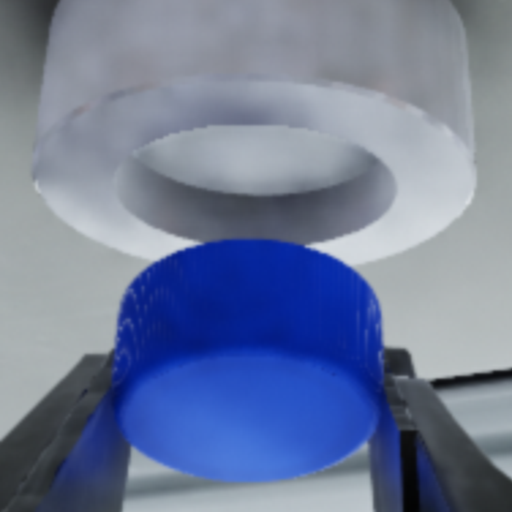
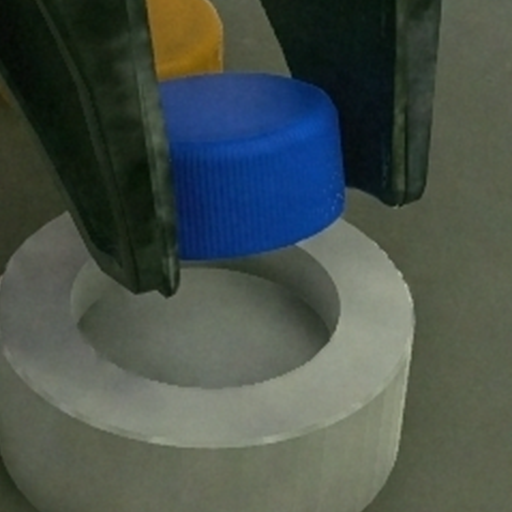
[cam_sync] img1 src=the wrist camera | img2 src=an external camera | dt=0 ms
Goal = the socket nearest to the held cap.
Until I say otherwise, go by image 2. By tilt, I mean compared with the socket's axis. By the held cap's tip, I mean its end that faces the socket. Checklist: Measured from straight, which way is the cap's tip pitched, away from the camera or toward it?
The tip is pitched 14° toward the camera.

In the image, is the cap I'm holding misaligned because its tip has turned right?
Yes

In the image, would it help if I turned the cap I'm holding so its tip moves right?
No

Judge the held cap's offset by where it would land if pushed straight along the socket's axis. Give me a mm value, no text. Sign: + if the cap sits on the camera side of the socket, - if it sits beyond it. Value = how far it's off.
2.3
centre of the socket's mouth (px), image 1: [256, 192]
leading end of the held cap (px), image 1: [250, 321]
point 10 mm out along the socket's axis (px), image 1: [253, 268]
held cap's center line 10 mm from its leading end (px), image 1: [248, 395]
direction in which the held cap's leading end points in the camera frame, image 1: [-0.03, -0.70, 0.71]
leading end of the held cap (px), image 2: [220, 209]
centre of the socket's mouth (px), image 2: [206, 299]
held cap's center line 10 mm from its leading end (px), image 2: [213, 133]
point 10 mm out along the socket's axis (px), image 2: [209, 236]
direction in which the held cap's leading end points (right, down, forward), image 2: [0.06, 0.94, 0.33]
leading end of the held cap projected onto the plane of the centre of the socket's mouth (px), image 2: [214, 310]
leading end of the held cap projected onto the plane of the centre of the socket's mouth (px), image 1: [254, 201]

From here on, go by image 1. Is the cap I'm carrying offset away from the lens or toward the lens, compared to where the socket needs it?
It's offset away from the lens.
